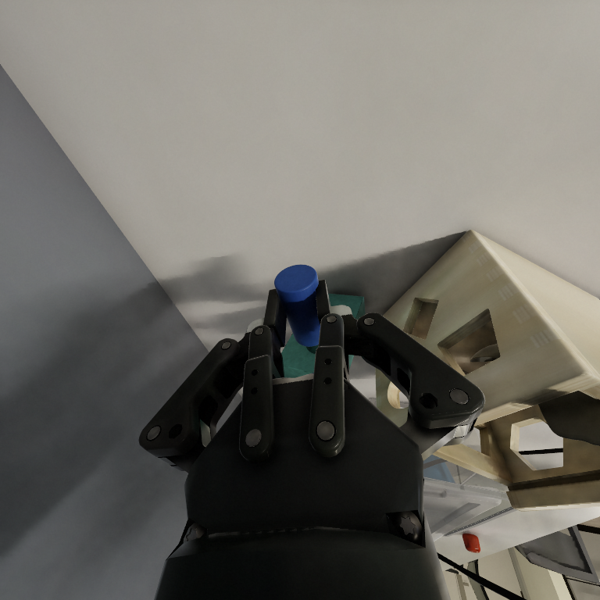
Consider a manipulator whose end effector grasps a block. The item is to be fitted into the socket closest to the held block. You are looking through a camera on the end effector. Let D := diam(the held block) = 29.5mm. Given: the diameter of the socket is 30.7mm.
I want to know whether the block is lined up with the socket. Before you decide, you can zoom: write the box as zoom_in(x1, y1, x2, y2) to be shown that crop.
zoom_in(240, 250, 410, 420)
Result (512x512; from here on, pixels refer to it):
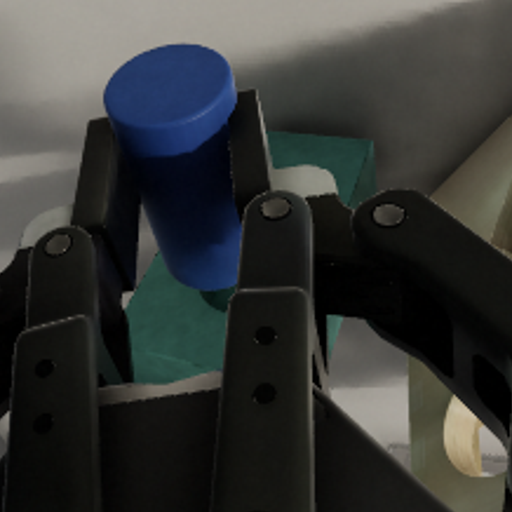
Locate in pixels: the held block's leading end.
(215, 247)
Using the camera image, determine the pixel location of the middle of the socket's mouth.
(246, 273)
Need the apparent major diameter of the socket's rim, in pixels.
101 px
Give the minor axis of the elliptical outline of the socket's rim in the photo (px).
76 px
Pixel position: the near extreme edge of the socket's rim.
(257, 312)
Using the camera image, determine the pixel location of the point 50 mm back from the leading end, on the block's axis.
(175, 114)
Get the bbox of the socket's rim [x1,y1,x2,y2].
[197, 236, 296, 315]
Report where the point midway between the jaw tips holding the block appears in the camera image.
(182, 136)
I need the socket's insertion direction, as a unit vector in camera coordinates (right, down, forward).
[0.23, 0.76, 0.61]
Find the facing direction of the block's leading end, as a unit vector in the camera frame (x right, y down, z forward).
[0.21, 0.71, 0.67]
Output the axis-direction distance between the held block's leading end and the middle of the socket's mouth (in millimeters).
21.8 mm
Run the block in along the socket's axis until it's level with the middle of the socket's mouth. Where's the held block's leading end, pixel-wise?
(229, 297)
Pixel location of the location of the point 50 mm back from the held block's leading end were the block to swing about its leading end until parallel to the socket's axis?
(173, 104)
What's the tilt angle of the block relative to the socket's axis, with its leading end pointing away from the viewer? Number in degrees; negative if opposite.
+4.9
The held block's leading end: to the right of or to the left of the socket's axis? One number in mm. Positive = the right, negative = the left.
-6.7
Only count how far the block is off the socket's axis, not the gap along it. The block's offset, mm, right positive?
-6.7 mm
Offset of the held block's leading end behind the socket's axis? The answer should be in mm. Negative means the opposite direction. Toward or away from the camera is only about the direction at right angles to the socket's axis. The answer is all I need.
-7.0
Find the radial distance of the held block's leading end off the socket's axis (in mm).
9.7 mm
